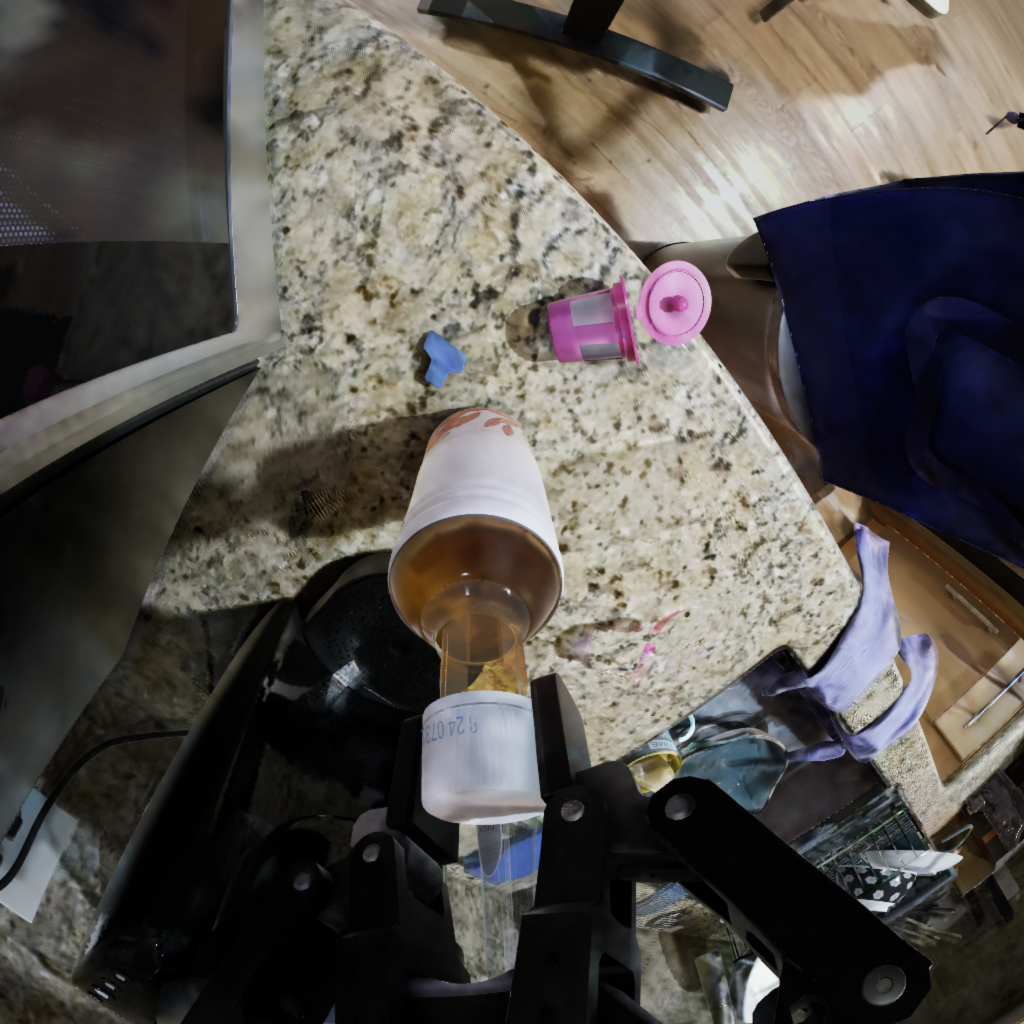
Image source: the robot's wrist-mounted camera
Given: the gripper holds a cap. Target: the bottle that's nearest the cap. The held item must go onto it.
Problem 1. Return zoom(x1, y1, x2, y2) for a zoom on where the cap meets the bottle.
zoom(360, 570, 610, 820)
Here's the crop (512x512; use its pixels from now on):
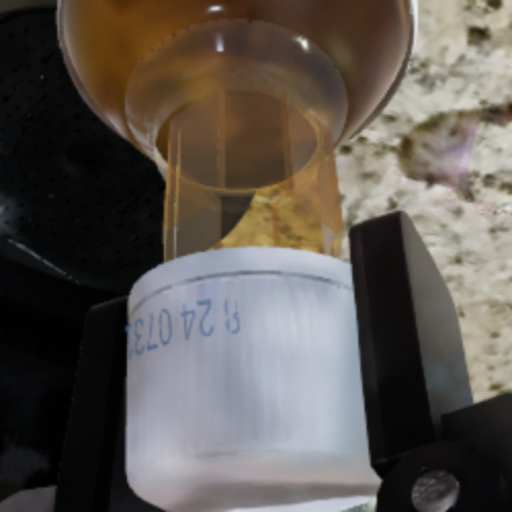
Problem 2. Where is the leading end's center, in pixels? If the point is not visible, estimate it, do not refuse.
[253, 304]
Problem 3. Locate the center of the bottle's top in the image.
[252, 253]
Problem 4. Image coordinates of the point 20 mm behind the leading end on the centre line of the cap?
[260, 456]
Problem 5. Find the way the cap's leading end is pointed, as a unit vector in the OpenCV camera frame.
[-0.07, -0.65, 0.75]
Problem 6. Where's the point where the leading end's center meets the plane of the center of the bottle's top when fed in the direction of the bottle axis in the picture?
[251, 228]
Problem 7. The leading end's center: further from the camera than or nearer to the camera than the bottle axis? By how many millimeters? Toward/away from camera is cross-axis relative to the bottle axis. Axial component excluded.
Nearer, 4.9 mm
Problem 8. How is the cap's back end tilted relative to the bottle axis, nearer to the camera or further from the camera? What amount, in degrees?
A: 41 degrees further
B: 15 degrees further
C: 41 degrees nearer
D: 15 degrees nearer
B
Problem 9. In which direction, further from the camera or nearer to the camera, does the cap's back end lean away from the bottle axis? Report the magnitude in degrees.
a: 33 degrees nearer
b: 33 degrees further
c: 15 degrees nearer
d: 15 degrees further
d
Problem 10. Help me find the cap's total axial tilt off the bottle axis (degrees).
15 degrees
